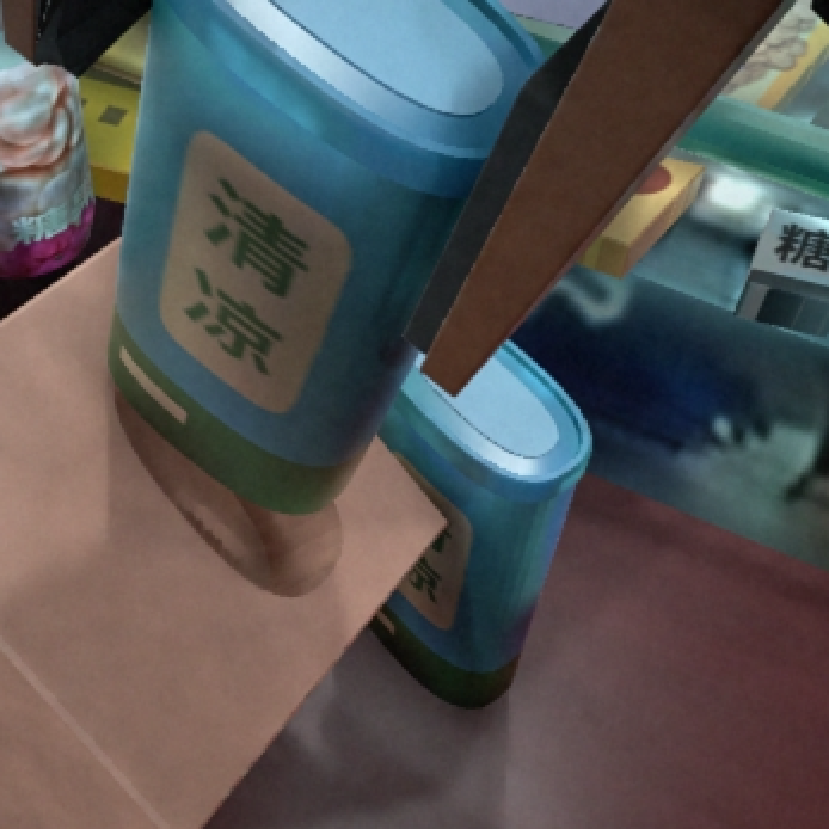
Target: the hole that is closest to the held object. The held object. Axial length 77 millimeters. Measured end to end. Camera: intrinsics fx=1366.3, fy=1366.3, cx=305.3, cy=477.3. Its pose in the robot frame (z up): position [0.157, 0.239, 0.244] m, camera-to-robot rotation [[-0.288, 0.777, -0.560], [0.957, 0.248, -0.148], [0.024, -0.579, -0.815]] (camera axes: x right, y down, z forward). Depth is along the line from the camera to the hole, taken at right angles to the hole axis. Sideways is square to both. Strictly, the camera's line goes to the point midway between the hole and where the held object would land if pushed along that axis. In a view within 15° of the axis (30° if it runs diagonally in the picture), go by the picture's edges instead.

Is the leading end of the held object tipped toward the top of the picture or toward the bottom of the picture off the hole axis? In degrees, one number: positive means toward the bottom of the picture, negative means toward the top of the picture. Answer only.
16

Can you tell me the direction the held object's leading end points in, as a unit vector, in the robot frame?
[-0.12, -0.21, -0.97]

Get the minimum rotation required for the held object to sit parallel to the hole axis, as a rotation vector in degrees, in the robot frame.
[-22, -6, 4]

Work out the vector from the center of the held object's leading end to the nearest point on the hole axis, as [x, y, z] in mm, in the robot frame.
[3.2, 5.2, -3.6]

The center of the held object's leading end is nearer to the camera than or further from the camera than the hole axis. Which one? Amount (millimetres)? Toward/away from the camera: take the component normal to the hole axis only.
0.0 mm

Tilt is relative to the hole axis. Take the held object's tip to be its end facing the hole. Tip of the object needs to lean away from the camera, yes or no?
No

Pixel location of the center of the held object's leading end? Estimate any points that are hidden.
x=232, y=405

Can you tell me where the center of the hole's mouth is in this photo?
x=232, y=466

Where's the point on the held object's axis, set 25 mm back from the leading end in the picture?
x=262, y=310

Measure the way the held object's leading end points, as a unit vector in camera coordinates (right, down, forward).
[-0.19, 0.42, 0.89]

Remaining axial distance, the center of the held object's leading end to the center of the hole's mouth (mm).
7.5 mm

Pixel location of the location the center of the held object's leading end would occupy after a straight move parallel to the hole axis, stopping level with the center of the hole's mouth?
x=204, y=425
